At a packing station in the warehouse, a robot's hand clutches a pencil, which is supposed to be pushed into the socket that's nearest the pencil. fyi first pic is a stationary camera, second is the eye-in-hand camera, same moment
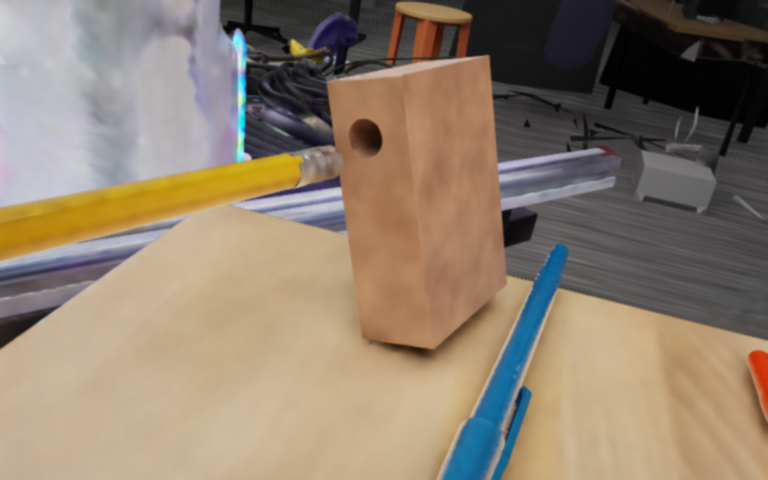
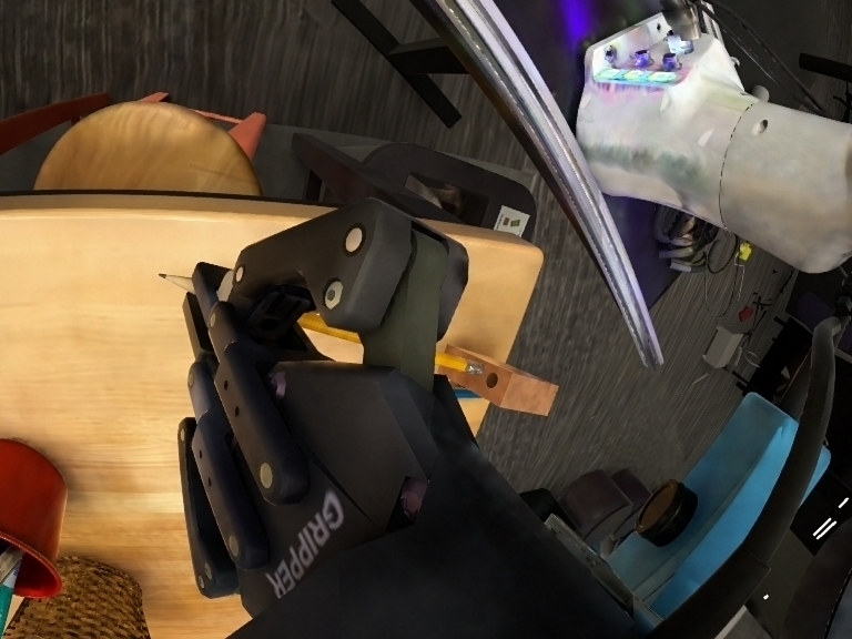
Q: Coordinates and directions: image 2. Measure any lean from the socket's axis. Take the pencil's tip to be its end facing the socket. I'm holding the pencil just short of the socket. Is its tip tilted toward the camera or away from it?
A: Away from the camera.
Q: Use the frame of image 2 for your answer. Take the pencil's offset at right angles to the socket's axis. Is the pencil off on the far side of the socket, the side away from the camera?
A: Yes
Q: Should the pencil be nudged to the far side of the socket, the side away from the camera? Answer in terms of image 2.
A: No
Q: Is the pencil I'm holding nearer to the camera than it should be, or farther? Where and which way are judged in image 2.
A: It's farther than it should be.
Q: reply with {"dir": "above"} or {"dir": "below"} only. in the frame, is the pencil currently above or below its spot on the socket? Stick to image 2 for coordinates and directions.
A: {"dir": "above"}
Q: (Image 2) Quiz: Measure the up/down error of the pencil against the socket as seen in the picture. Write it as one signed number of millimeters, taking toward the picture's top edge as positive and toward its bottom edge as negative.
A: +4.3 mm
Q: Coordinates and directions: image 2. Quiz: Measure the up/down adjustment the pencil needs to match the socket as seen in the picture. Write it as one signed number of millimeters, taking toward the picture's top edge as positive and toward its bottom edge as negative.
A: -4.3 mm
